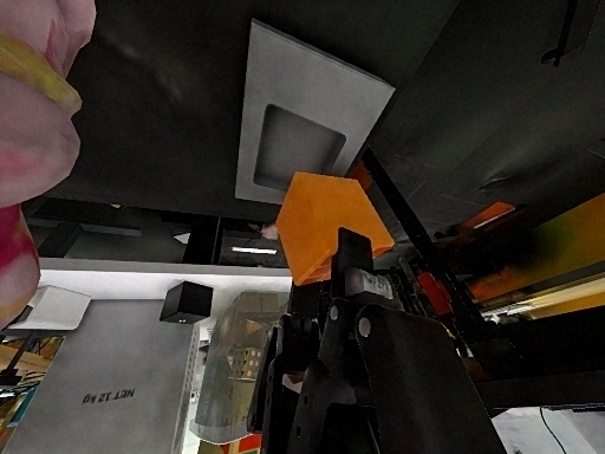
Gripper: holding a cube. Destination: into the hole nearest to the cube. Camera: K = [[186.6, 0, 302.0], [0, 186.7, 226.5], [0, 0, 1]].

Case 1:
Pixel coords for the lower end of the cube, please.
x=313, y=201
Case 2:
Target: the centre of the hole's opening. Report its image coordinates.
x=297, y=161
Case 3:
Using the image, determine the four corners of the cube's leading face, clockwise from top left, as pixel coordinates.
x=294, y=170, x=360, y=174, x=326, y=220, x=273, y=224
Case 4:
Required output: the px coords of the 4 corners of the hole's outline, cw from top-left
x=266, y=103, x=351, y=130, x=316, y=198, x=251, y=187
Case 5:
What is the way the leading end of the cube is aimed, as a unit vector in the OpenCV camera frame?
[-0.30, -0.83, 0.46]
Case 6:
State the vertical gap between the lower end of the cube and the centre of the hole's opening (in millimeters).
15 mm
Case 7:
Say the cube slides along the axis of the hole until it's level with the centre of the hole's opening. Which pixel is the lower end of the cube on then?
x=310, y=188
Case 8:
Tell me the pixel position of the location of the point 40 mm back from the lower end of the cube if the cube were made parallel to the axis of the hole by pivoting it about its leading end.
x=324, y=242
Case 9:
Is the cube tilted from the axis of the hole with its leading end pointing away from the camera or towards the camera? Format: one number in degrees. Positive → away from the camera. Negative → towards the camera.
-11
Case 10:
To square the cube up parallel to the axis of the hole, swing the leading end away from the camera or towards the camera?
away
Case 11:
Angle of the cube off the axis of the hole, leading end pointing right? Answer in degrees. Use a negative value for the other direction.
-7
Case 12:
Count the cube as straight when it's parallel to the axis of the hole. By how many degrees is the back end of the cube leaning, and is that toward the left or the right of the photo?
7°, toward the right.
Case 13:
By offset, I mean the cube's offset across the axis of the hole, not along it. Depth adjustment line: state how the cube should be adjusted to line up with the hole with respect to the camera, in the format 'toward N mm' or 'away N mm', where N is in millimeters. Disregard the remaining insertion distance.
toward 29 mm
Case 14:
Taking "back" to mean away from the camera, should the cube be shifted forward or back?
forward
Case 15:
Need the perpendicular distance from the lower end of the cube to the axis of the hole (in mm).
29 mm
